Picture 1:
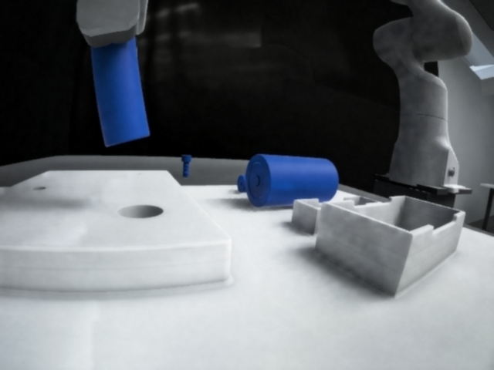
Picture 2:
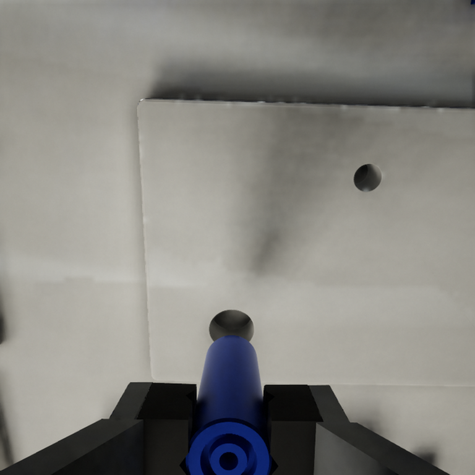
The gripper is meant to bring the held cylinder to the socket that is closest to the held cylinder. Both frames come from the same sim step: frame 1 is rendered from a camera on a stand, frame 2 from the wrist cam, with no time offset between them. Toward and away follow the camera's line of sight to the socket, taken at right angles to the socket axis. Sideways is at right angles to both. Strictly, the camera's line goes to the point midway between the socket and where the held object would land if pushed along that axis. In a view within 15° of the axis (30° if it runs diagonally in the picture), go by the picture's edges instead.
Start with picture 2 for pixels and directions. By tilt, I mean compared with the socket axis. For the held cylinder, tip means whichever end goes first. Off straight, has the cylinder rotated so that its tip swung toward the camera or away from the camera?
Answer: Away from the camera
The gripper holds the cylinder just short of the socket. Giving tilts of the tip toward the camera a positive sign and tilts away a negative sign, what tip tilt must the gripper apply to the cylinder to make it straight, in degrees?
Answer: +15°
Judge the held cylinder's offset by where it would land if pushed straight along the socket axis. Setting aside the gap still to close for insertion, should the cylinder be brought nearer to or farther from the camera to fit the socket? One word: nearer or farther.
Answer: farther
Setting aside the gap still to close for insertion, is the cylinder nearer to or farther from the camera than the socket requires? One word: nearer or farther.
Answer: nearer
